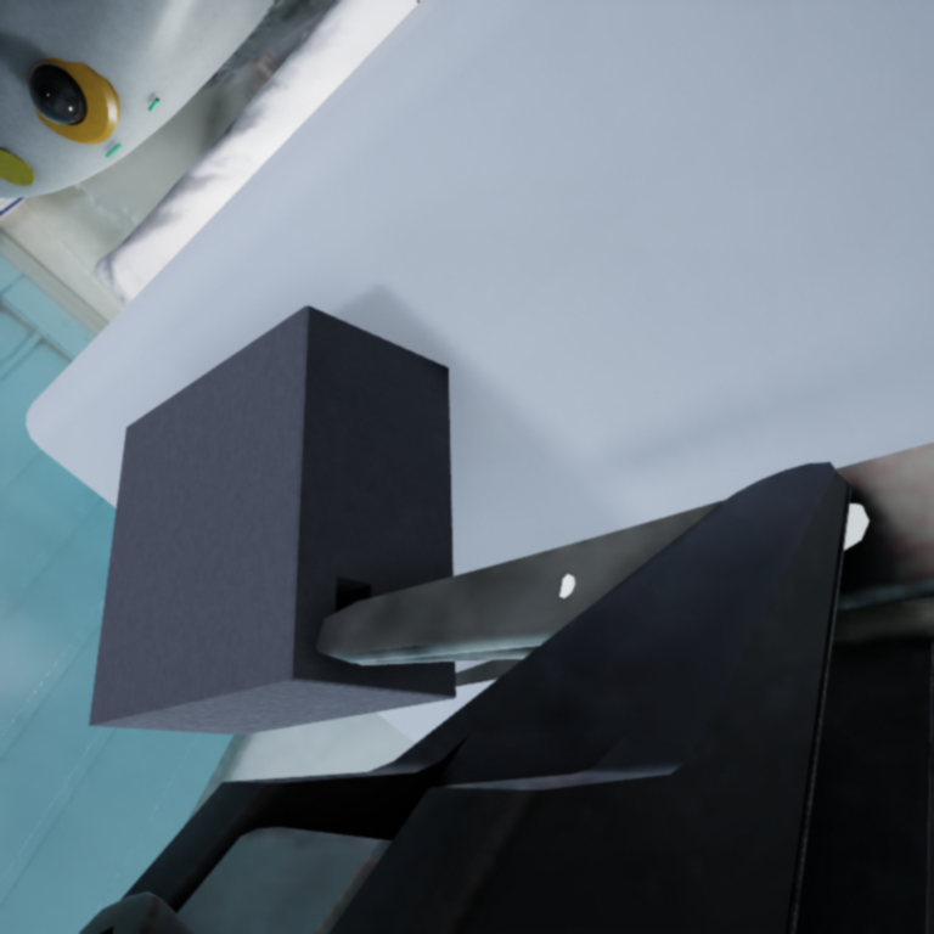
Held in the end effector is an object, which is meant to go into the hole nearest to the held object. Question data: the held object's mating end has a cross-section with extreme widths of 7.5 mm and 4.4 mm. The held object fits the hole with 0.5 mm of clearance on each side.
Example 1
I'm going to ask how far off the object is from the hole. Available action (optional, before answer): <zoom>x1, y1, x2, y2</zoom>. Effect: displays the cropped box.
<zoom>210, 340, 590, 720</zoom>
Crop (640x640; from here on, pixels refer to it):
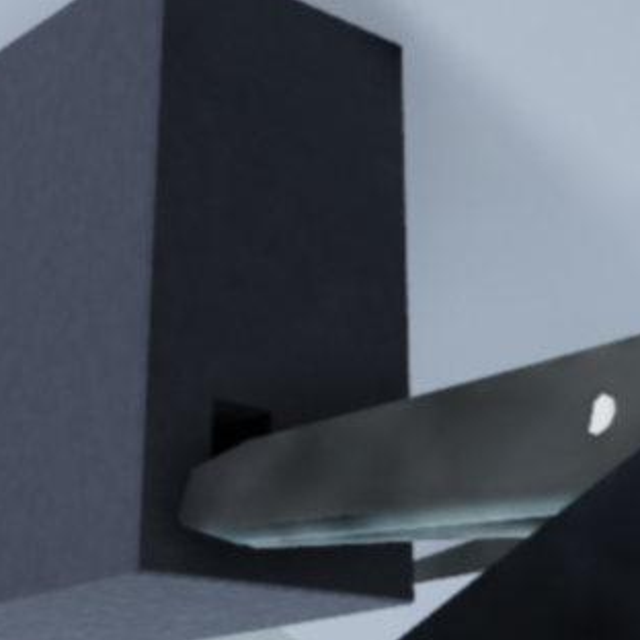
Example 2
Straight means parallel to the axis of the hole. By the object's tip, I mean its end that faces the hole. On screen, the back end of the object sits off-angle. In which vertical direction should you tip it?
Up
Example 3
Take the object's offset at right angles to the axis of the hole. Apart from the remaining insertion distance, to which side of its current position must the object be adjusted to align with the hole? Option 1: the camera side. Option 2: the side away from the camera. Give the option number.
2
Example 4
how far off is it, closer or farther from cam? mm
closer, 5.8 mm
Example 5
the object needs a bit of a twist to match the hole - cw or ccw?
ccw
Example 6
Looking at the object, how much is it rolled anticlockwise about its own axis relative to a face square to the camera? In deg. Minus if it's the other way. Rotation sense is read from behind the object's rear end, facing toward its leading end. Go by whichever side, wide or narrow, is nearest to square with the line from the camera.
-26.9
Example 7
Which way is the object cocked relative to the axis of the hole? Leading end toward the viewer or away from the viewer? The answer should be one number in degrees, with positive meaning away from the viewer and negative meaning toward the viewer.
7.9
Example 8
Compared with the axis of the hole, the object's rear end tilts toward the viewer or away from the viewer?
Toward
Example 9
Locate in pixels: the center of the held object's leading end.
(199, 502)
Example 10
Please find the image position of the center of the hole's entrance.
(241, 462)
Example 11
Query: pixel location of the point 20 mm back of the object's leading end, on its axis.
(376, 476)
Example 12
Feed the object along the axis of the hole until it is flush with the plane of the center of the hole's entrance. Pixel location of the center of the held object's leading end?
(184, 506)
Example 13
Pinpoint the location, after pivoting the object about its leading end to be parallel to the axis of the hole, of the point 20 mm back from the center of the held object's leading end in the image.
(406, 447)
